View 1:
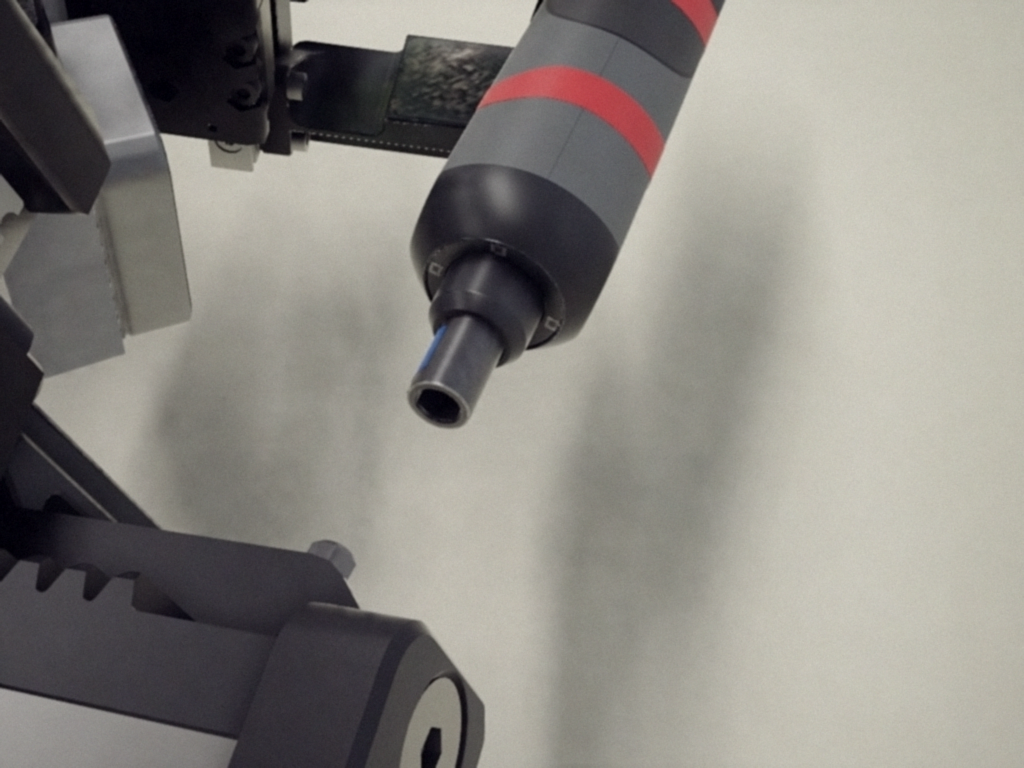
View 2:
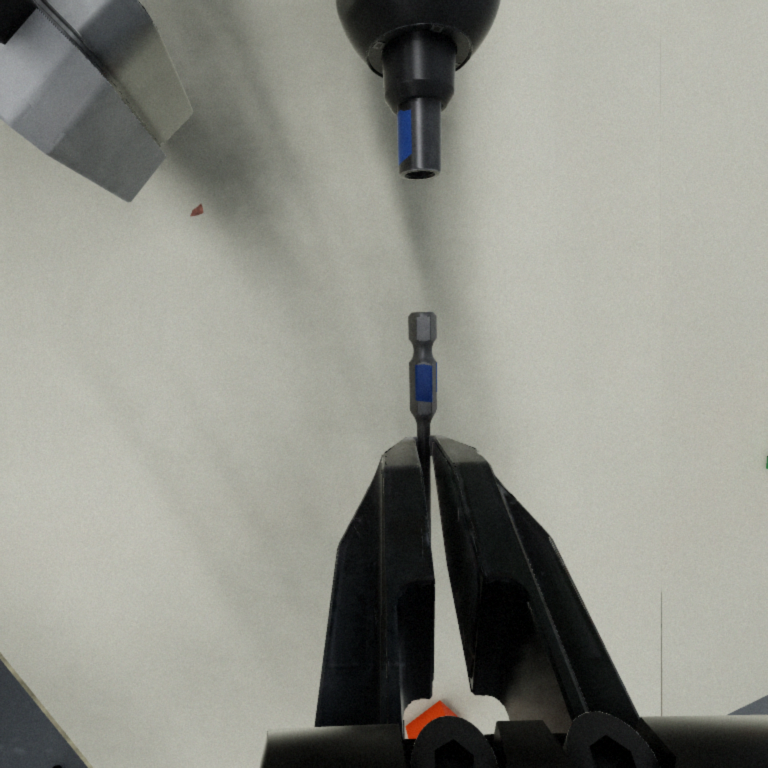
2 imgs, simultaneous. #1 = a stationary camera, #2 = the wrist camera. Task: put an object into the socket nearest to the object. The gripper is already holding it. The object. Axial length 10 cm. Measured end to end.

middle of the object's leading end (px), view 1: [335, 553]
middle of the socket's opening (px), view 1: [438, 406]
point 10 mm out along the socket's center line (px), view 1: [413, 456]
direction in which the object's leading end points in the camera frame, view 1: [0.34, -0.67, 0.67]
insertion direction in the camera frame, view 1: [0.32, -0.71, 0.63]
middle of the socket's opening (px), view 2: [419, 175]
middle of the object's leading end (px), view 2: [422, 311]
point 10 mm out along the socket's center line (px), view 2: [420, 219]
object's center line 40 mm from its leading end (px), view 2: [423, 461]
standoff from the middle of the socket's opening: 32.5 mm
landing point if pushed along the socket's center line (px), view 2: [421, 168]
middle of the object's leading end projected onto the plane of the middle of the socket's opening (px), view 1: [427, 377]

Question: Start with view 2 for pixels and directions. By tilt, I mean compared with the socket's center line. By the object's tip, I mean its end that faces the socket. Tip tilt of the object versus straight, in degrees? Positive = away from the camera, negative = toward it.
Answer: +3°

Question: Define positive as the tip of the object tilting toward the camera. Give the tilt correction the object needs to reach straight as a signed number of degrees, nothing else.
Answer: 3

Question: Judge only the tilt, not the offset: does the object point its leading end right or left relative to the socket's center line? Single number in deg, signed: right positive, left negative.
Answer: 0

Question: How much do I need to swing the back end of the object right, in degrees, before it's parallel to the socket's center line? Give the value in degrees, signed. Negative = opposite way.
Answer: 0

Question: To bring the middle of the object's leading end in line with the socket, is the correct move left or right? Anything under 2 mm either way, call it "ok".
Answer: ok

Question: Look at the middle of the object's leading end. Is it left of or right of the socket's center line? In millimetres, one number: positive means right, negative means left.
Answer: 0.3

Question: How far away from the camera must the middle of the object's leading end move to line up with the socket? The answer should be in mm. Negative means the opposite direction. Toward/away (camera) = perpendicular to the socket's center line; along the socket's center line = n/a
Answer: 6.1

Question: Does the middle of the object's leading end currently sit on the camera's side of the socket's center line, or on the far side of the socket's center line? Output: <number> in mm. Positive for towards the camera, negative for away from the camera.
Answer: 6.1
